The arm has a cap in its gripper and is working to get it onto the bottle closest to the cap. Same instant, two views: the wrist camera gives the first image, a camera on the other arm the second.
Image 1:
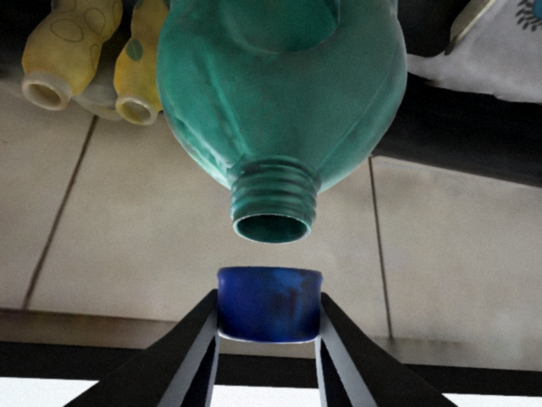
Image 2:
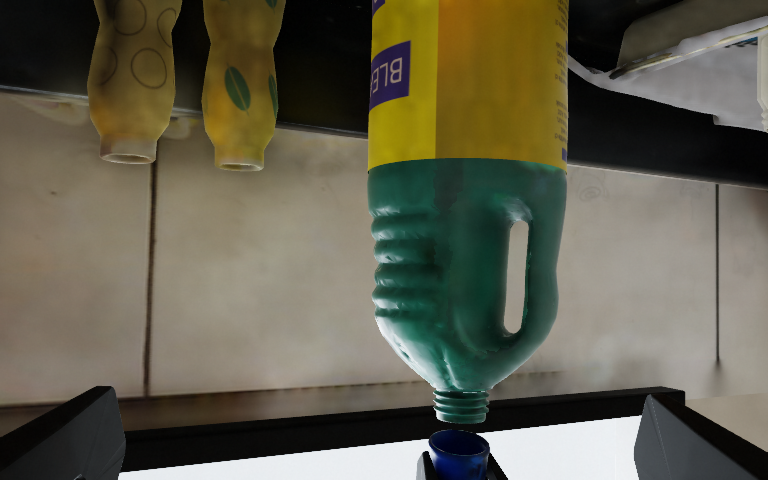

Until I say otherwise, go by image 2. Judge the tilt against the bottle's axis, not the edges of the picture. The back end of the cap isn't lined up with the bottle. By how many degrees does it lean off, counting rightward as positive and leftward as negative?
-3.2°
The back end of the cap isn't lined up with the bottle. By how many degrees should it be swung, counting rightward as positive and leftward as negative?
+3.2°
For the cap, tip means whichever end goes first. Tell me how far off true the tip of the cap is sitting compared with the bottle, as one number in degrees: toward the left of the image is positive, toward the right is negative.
-3.2°
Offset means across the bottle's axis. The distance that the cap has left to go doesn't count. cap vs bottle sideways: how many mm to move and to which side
0.8 mm, right
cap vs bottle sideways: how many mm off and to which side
0.8 mm, left
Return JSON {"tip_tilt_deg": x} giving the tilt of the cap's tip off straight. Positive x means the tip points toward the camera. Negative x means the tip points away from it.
{"tip_tilt_deg": 10.9}
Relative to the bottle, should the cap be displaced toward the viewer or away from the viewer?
Toward the viewer
